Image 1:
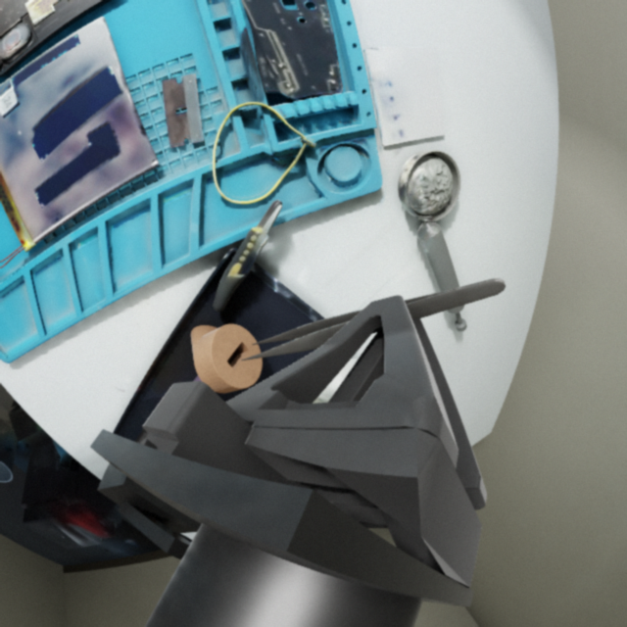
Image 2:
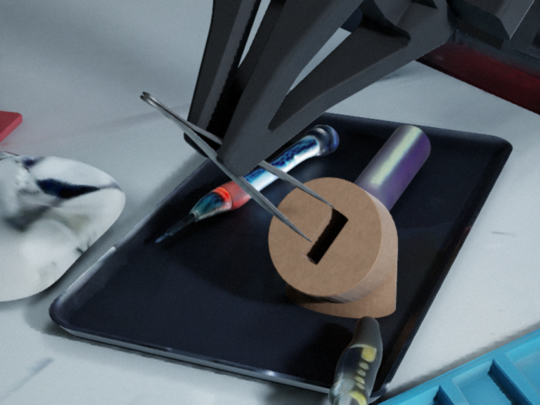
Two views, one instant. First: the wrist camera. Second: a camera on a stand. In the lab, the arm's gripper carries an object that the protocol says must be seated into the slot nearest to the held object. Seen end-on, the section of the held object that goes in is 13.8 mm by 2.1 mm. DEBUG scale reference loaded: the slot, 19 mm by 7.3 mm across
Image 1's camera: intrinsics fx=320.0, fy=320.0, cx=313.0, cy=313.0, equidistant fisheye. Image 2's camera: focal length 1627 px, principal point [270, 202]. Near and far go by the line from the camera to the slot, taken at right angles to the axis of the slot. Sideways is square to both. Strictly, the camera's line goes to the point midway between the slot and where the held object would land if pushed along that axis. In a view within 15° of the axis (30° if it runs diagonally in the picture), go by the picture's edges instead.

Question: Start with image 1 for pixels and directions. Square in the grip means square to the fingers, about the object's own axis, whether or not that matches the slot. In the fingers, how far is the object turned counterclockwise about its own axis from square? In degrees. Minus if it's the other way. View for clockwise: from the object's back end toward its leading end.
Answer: -3
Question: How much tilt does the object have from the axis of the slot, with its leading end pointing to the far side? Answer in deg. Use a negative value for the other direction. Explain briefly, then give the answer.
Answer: Leading end at [246, 352]
50 mm back along its center line: [318, 334]
If it were straight, that would be at [316, 326]
The difference has a component of 1.0 px to the near side
At about 1.16 px/mm, that's 1.0 / 1.16 = 0.9 mm
Its back end leans asin(0.9 / 50) = 1° that way, so its leading end points to the far side
Answer: 1
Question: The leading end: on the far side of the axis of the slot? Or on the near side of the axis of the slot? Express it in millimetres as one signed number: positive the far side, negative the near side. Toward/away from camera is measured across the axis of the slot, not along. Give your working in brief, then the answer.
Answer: Image 1: leading end at [246, 352], slot at [238, 355]
Image 2: leading end at [322, 224], slot at [324, 236]
Let g be the gap along the axis, d the offset away from image 1's camera, and s the offset downward in image 1
s ≈ -0.1 mm
In image 1 it looks 5.2 mm out along the axis: 0.67 g + 0.74 d = 5.2
In image 2 it looks -3.1 mm across the axis (down is positive): 0.83 d - 0.55 s = -3.1
Solving: g = 12.0 mm, d = -3.8 mm
Answer: -3.8
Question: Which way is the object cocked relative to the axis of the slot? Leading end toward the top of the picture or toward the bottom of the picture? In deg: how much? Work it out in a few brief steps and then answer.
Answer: Leading end at [246, 352]
50 mm back along its center line: [318, 334]
If it were straight, that would be at [316, 326]
The difference has a component of 7.7 px toward the bottom of the picture
At about 2.13 px/mm, that's 7.7 / 2.13 = 3.6 mm
Its back end leans asin(3.6 / 50) = 4° that way, so its leading end points toward the top of the picture
Answer: 4° up
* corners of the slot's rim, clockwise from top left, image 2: [332, 206], [349, 218], [316, 265], [299, 253]
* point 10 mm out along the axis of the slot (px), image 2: [314, 231]
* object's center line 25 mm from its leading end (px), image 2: [296, 205]
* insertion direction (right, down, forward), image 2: [0.34, 0.18, 0.92]
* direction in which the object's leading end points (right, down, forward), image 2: [0.35, 0.25, 0.90]
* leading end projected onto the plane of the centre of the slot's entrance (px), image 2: [334, 230]
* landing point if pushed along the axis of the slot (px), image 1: [233, 357]
